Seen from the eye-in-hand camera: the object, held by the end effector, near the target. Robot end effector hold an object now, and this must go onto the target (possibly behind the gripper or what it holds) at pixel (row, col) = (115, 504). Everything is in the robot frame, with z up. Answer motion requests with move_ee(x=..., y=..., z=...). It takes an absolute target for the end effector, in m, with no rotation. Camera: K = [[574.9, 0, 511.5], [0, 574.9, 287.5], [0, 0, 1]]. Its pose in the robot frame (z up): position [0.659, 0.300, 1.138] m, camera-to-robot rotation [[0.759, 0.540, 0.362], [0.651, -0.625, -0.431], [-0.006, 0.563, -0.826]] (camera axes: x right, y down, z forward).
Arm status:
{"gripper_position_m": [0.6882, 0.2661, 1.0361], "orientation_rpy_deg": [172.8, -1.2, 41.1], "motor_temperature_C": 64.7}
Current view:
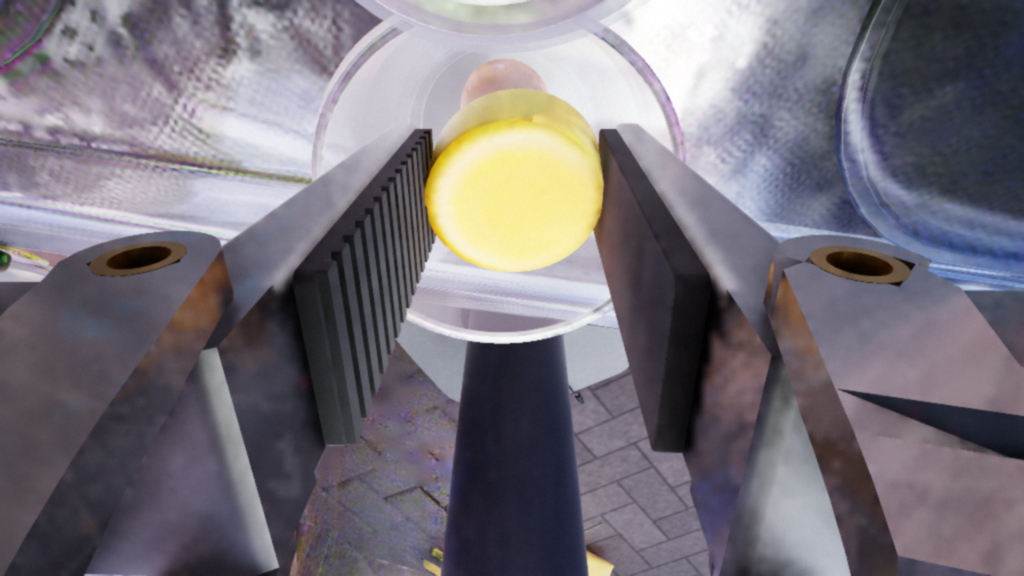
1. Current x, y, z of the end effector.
[0.6882, 0.2661, 1.0361]
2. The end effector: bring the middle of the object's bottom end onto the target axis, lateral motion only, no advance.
move_ee(x=0.6888, y=0.2607, z=1.0361)
